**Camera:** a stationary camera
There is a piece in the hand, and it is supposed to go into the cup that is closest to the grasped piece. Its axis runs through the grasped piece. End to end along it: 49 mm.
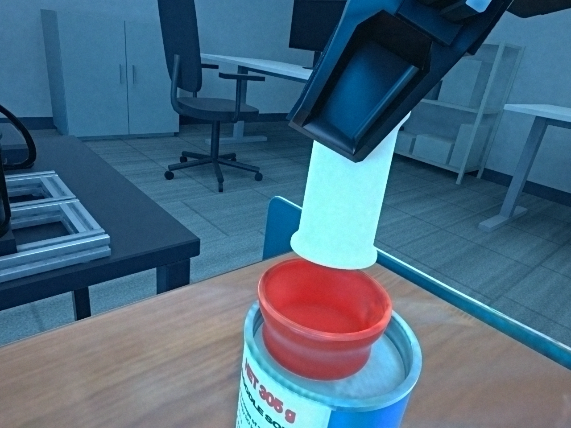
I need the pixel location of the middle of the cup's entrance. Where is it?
(325, 290)
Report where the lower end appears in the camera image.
(332, 250)
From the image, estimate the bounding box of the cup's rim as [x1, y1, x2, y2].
[265, 259, 385, 332]
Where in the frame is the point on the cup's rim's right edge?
(386, 304)
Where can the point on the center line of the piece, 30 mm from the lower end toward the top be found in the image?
(349, 163)
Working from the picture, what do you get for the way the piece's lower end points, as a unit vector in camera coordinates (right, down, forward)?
[-0.14, 0.94, 0.30]
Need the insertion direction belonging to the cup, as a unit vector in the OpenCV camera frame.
[-0.12, 0.91, 0.40]
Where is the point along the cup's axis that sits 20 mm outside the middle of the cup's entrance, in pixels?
(334, 241)
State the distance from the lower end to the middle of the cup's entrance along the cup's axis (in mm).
16 mm
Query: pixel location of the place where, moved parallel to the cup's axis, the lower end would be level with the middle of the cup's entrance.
(325, 290)
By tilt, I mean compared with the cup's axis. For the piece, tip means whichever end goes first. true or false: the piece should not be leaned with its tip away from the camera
false
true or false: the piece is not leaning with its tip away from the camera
true
